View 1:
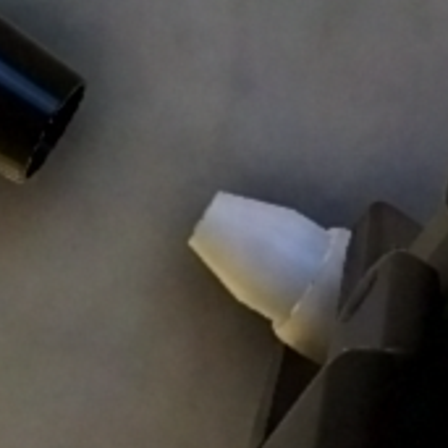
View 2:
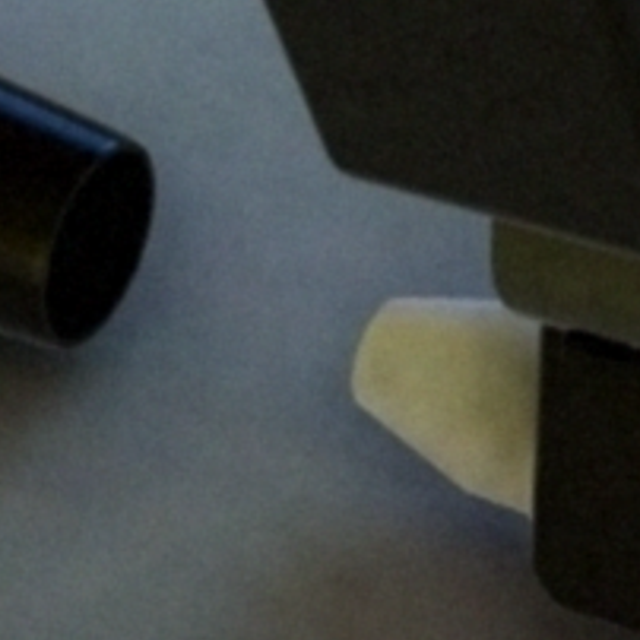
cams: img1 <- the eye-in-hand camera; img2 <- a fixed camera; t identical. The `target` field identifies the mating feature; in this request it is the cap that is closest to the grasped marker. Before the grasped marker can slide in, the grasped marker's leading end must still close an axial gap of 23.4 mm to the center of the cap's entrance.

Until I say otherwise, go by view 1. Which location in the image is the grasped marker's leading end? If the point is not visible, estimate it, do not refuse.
(203,216)

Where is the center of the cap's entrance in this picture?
(55,131)

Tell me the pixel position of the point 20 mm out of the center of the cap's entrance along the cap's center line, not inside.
(179,208)

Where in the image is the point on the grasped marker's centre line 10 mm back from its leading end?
(265,254)

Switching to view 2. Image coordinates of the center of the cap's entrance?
(98,245)

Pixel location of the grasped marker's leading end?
(379,351)

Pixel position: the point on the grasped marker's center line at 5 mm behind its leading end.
(440,374)

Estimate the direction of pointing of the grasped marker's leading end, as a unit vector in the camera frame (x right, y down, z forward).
[-0.86, -0.31, 0.41]

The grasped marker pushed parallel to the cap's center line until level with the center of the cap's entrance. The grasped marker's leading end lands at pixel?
(102,246)

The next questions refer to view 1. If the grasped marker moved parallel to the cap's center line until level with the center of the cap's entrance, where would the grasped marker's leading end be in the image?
(58,127)

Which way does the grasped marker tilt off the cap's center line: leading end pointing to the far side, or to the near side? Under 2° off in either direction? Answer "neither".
neither

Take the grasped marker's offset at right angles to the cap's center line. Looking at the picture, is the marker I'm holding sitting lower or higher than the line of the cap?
higher

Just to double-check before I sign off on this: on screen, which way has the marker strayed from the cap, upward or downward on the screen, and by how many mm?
Upward, 1 mm

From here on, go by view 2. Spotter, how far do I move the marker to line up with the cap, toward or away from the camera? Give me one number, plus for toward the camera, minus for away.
+1 mm

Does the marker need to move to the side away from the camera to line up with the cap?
No
